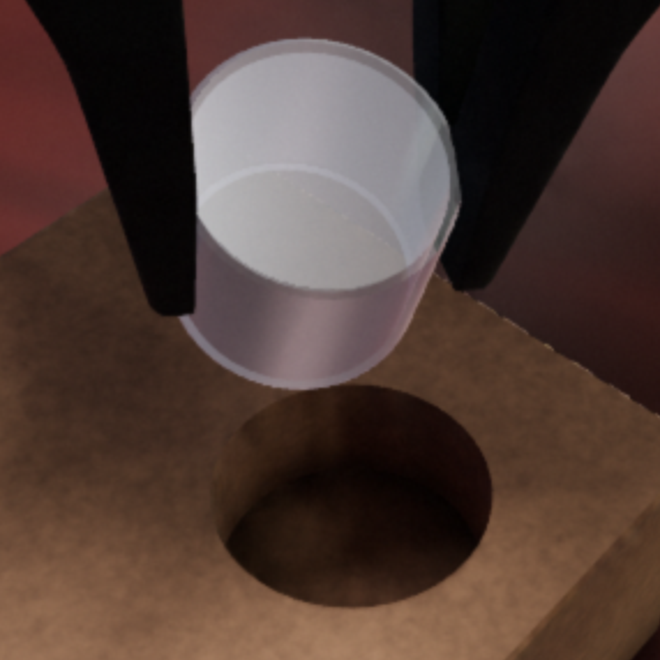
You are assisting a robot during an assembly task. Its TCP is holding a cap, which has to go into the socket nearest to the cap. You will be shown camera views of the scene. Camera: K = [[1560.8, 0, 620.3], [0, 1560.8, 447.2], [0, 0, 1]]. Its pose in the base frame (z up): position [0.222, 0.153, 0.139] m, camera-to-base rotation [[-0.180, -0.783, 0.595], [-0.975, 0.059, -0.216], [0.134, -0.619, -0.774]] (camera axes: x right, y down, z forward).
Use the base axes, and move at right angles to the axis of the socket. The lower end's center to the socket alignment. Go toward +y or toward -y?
-y
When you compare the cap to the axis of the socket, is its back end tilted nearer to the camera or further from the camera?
nearer
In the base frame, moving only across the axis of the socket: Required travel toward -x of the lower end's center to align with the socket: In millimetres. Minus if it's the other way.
17.4
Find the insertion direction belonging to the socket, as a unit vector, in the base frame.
[0.00, 0.00, -1.00]
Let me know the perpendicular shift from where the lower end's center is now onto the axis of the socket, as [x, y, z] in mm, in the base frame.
[-17.4, -4.6, 0.0]
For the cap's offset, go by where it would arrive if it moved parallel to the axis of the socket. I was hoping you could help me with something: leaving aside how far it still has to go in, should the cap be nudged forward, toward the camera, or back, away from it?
forward
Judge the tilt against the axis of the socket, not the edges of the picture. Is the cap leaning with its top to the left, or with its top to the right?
Top to the right
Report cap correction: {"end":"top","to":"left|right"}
{"end":"top","to":"left"}
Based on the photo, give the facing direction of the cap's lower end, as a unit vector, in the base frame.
[0.37, 0.10, -0.92]
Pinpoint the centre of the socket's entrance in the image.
[353, 490]
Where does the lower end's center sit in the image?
[294, 273]
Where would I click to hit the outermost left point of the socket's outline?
[209, 493]
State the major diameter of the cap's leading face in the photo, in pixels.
254 px
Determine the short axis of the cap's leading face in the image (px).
226 px
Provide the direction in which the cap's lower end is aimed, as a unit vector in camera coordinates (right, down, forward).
[-0.29, 0.29, 0.91]
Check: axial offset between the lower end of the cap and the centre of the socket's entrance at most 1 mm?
no
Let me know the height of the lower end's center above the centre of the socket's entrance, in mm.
14.1 mm
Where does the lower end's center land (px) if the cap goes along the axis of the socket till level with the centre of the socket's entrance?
[298, 364]
